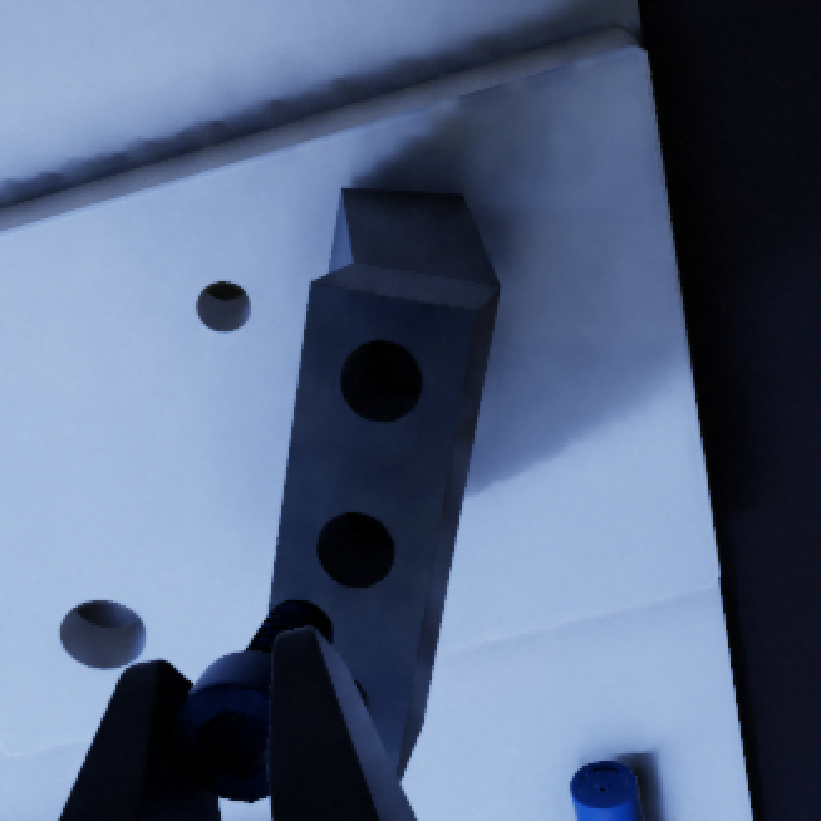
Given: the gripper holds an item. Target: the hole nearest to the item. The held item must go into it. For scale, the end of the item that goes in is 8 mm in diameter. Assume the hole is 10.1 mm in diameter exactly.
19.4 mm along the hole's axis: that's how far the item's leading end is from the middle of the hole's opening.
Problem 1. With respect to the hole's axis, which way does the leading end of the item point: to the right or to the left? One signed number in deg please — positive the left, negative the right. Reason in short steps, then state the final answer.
Leading end at (299, 630)
20 mm back along its center line: (256, 706)
If it were straight, that would be at (248, 702)
The difference has a component of 8.4 px to the right
At about 9.67 px/mm, that's 8.4 / 9.67 = 0.9 mm
Its back end leans asin(0.9 / 20) = 3° that way, so its leading end points to the left
Final answer: 3
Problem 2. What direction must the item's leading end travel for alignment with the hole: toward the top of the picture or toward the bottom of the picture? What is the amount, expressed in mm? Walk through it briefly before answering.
Leading end at (299, 630), hole at (355, 550)
Gap along the axis ≈ 19.4 mm
Pushed straight in, it lands at (338, 576)
Its miss has a component of 26.9 px toward the bottom of the picture
Scale that way ≈ 7.43 px/mm
Offset = 26.9 / 7.43 = 3.6 mm
Final answer: Up, 3.6 mm
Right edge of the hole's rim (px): (395, 553)
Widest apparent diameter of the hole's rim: 80 px
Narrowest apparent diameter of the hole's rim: 73 px
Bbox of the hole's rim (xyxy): [316, 512, 395, 588]
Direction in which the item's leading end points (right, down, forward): [0.20, -0.30, 0.93]
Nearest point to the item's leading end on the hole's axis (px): (318, 602)
